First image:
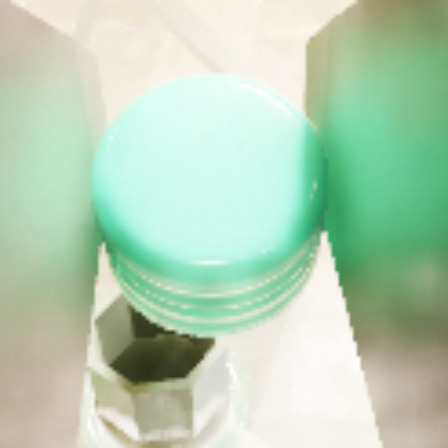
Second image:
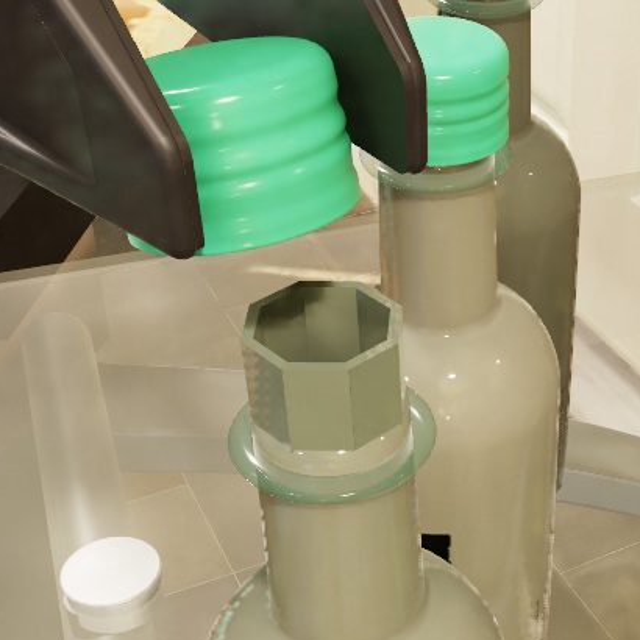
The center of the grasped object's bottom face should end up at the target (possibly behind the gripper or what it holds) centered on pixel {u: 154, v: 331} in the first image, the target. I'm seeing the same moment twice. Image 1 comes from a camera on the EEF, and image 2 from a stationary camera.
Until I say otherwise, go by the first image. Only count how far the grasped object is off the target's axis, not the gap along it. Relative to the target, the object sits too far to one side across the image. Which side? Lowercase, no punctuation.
right
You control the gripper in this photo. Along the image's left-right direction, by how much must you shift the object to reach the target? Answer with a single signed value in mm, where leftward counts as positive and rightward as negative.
+8 mm
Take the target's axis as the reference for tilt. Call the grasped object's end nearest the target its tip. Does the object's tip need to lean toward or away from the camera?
It needs to lean toward the camera.
